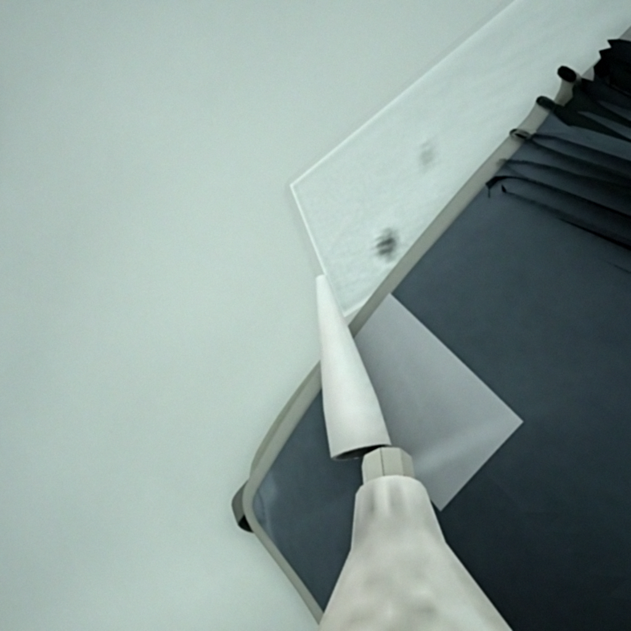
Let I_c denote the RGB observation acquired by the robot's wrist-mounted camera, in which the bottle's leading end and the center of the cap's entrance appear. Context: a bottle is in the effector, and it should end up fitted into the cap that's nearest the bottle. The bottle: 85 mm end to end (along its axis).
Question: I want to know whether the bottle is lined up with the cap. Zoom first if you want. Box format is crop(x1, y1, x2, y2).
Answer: crop(250, 391, 490, 631)
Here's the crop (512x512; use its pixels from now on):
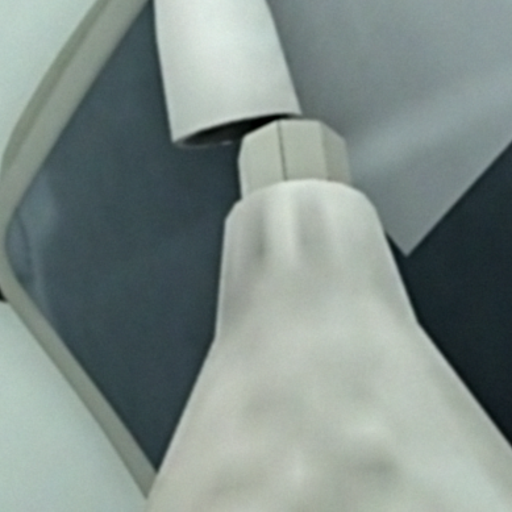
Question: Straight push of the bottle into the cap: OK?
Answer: Not yet. Swing the bottle's back end 6° to the right and 26° further from the camera, pivoting on its leading end. Shift the bottle 0.0055 m to the left and 0.0077 m further from the camera. Then guide it straight in.
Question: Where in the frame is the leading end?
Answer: x=290, y=150
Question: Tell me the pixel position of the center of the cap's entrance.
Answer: x=236, y=131
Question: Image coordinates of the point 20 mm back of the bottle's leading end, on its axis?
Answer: x=314, y=324
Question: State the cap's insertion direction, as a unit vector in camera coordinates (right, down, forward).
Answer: [-0.19, -0.90, 0.40]
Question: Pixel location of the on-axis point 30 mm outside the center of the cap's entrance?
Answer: x=299, y=407
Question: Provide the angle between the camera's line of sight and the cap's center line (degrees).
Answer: 81
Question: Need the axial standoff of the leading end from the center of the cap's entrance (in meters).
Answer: 0.0045
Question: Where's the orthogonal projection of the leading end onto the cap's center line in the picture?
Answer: x=245, y=169
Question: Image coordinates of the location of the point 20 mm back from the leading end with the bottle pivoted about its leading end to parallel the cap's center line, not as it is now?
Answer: x=337, y=343
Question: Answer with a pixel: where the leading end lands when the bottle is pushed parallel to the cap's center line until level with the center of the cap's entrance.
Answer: x=280, y=110
